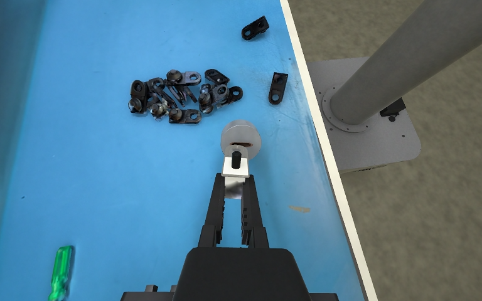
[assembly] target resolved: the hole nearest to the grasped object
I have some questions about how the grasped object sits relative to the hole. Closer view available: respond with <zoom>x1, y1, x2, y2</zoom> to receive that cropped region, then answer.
<zoom>180, 80, 280, 180</zoom>
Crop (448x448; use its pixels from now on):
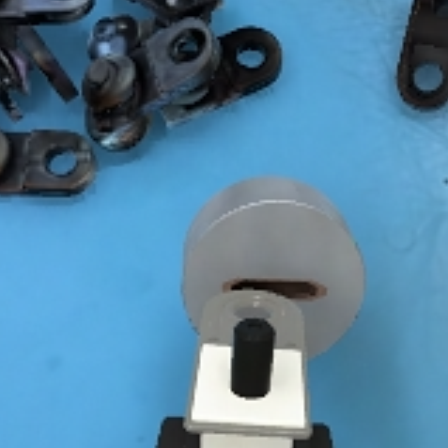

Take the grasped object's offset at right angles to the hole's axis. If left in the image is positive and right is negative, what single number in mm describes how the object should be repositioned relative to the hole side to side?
-4.1 mm

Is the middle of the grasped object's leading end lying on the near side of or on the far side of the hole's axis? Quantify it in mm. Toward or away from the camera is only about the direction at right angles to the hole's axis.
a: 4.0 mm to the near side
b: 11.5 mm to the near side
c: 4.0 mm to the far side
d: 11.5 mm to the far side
b

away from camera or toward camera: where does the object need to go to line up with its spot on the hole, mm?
away from camera, 11.5 mm

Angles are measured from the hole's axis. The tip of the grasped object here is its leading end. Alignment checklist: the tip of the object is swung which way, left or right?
right

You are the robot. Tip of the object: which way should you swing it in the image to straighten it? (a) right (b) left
b
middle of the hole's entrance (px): (274, 289)
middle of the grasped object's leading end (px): (254, 291)
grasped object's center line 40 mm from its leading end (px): (247, 429)
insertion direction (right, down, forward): [-0.09, -0.46, 0.88]
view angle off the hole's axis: 26°
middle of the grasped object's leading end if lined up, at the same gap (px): (286, 342)
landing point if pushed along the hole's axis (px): (246, 244)
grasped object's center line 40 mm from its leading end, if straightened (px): (274, 421)
